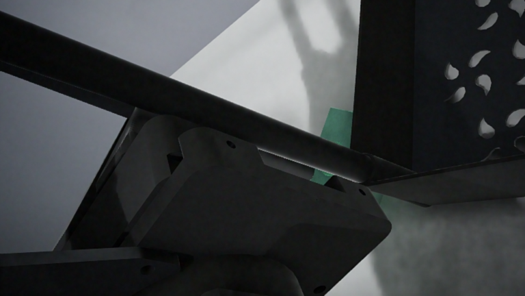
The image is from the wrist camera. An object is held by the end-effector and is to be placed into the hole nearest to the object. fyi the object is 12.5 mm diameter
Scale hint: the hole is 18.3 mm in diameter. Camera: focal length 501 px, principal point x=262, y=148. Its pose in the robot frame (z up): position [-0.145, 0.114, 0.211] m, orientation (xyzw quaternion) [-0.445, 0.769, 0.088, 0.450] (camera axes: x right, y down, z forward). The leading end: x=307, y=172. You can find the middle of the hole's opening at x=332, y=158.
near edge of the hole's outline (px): x=344, y=162
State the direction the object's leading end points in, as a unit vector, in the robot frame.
[-0.06, 0.01, -1.00]
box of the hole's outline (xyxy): [319, 141, 345, 175]
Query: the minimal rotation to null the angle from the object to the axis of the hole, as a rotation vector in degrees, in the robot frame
[0, -3, 0]
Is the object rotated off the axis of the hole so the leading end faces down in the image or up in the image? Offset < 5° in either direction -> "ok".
ok
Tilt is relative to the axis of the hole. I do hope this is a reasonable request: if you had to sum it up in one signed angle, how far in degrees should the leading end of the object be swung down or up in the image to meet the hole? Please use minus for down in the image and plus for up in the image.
+2°
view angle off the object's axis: 51°
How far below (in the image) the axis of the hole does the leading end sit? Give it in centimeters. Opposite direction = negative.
1.07
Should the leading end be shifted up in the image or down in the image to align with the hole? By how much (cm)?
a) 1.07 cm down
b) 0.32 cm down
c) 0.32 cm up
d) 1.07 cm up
d
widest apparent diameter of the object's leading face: 25 px
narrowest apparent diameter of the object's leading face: 15 px
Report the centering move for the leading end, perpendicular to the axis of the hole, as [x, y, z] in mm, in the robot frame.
[7.0, -8.1, 0.0]
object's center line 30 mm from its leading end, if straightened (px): x=261, y=157
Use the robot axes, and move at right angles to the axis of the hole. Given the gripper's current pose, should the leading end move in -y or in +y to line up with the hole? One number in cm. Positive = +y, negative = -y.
-0.81
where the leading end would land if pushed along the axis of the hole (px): x=325, y=178
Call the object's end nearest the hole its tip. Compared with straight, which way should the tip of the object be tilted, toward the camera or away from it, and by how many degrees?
Away from the camera, 2°
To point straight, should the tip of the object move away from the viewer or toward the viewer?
away
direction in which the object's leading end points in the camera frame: [0.78, 0.31, 0.55]
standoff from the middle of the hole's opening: 1.34 cm
